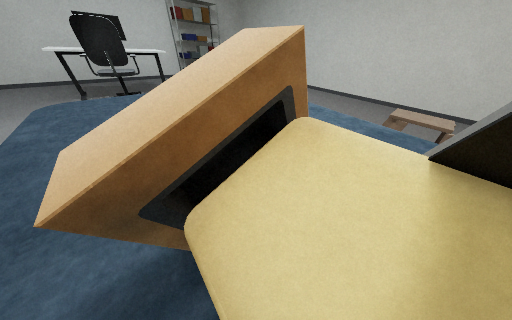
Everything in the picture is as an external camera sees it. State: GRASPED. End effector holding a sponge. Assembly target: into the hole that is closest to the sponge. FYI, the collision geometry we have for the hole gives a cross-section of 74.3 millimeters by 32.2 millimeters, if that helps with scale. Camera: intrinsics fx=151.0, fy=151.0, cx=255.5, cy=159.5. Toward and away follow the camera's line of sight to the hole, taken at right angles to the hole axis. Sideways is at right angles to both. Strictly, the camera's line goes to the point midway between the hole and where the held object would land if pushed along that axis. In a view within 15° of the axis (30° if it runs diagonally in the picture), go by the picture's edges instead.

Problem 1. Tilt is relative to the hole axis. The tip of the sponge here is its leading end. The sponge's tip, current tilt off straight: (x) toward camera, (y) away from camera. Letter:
y
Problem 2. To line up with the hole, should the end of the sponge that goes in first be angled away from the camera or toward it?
toward
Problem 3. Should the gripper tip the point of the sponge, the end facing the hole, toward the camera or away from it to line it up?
Toward the camera
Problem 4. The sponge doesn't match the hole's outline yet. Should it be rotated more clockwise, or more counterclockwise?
It should be rotated more counterclockwise.
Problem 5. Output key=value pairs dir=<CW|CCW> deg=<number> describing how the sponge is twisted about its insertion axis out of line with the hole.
dir=CW deg=2
